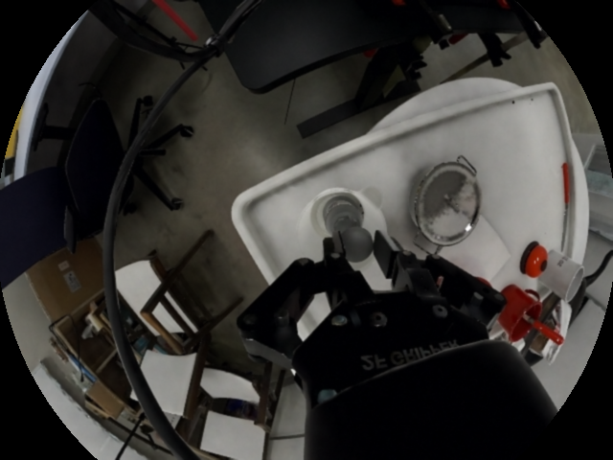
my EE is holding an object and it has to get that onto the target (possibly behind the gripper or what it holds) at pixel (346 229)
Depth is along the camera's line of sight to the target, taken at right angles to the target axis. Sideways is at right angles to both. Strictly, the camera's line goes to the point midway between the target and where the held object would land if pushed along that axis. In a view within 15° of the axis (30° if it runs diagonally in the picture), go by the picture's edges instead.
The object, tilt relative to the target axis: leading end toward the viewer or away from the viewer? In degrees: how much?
7° toward
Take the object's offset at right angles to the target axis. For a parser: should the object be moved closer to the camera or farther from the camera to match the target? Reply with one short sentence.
It should be moved closer to the camera.
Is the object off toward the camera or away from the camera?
away from the camera
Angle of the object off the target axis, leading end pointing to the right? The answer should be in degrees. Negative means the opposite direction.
-1
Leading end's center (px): (355, 243)
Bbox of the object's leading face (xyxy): [337, 226, 372, 258]
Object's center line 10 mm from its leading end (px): (357, 249)
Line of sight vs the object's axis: 29°
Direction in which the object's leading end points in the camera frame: [0.02, -0.39, 0.92]
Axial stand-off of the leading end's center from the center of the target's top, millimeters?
Unclear at this size: roughly 12 to 33 mm. A closer look would settle it.
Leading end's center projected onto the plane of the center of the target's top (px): (351, 234)
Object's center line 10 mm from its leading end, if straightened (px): (356, 247)
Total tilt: 7°
